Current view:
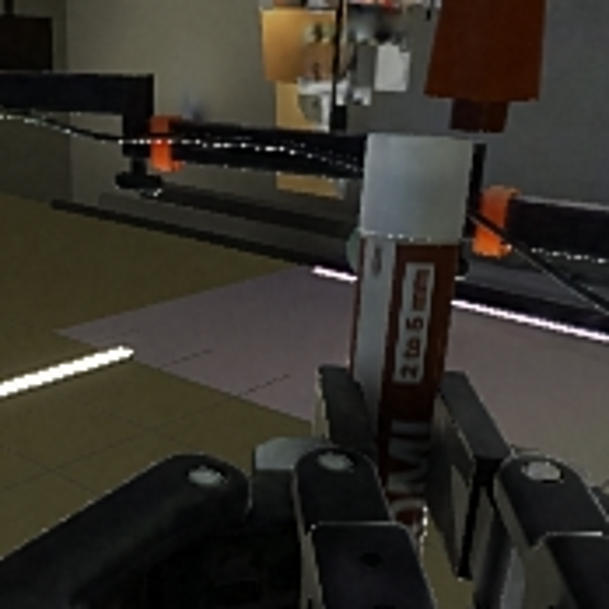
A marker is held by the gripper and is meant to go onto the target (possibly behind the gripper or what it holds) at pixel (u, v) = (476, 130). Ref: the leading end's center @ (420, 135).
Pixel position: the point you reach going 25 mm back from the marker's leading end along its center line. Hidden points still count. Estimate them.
(404, 281)

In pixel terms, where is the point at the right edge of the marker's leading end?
(474, 138)

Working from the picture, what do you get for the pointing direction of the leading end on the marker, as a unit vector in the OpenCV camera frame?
[0.05, -0.96, -0.27]

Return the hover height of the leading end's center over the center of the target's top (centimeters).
0.1

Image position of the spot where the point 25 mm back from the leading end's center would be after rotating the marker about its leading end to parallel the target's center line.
(405, 279)

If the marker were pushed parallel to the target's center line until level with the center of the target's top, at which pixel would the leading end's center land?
(421, 127)

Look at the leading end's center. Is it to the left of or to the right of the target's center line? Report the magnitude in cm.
0.9 cm left

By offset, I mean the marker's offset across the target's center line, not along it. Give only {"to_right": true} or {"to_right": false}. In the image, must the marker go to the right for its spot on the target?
{"to_right": true}

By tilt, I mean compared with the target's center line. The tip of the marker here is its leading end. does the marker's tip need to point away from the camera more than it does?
no

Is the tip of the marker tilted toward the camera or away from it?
away

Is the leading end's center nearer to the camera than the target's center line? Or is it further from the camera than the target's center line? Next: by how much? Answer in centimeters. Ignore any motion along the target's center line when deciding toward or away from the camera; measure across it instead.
Unclear from this view: probably between 2.1 cm nearer and 0.7 cm further. A closer look or another angle would help.

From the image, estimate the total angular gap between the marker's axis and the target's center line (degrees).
6
